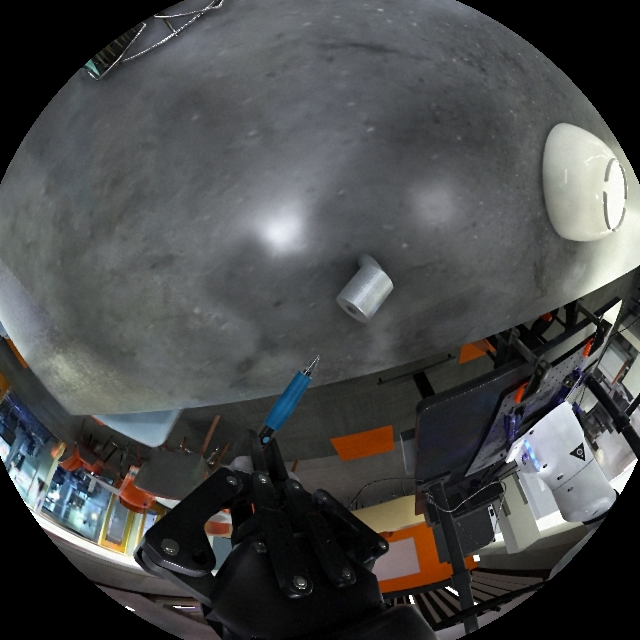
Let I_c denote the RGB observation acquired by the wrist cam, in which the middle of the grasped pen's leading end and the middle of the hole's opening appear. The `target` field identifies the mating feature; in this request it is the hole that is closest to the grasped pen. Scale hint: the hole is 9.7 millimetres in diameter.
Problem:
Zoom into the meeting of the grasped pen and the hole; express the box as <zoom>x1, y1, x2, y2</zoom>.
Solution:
<zoom>270, 290, 390, 410</zoom>
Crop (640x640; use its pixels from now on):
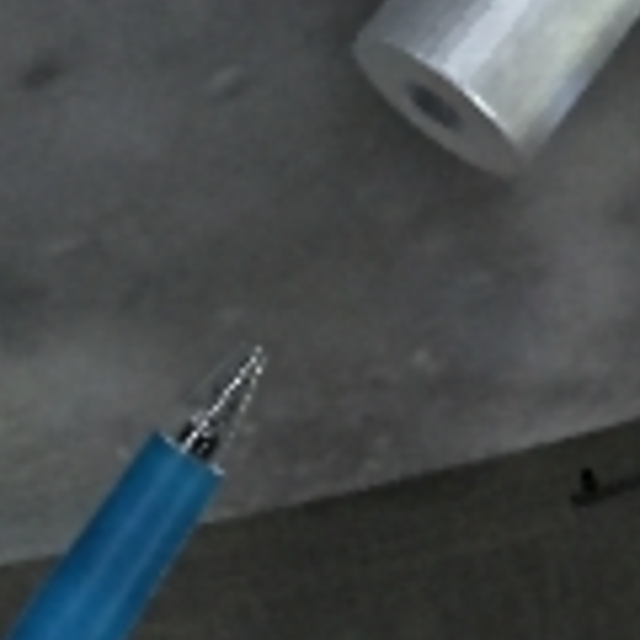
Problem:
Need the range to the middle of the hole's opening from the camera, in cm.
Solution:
15.2 cm
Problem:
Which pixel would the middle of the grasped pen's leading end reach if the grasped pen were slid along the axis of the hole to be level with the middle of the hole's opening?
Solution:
(442, 119)
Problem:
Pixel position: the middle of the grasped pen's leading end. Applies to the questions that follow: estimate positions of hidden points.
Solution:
(258, 348)
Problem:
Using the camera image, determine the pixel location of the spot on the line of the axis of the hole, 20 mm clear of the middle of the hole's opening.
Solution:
(330, 237)
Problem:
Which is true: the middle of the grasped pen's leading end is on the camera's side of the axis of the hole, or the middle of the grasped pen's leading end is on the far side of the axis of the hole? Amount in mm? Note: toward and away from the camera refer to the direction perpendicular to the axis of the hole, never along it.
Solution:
Can't tell exactly from this view: somewhere between 3.0 mm to the camera's side and 7.0 mm to the far side. A closer look or another angle would help.
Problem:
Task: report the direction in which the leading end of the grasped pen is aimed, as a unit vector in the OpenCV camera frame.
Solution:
[0.55, -0.83, 0.15]
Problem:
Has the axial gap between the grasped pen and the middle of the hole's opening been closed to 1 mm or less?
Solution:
no
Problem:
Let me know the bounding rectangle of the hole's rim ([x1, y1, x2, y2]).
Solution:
[403, 81, 467, 134]
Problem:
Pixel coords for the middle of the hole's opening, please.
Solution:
(435, 108)
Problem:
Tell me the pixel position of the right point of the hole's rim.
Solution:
(467, 133)
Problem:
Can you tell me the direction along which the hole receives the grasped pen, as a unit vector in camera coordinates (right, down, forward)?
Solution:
[0.63, -0.76, 0.15]
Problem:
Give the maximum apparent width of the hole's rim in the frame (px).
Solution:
81
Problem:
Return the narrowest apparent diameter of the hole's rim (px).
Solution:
22
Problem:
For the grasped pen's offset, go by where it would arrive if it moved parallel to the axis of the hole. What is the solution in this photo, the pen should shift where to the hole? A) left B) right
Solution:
A
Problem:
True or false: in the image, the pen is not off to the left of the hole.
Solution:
True
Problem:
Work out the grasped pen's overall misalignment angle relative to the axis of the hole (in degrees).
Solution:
6
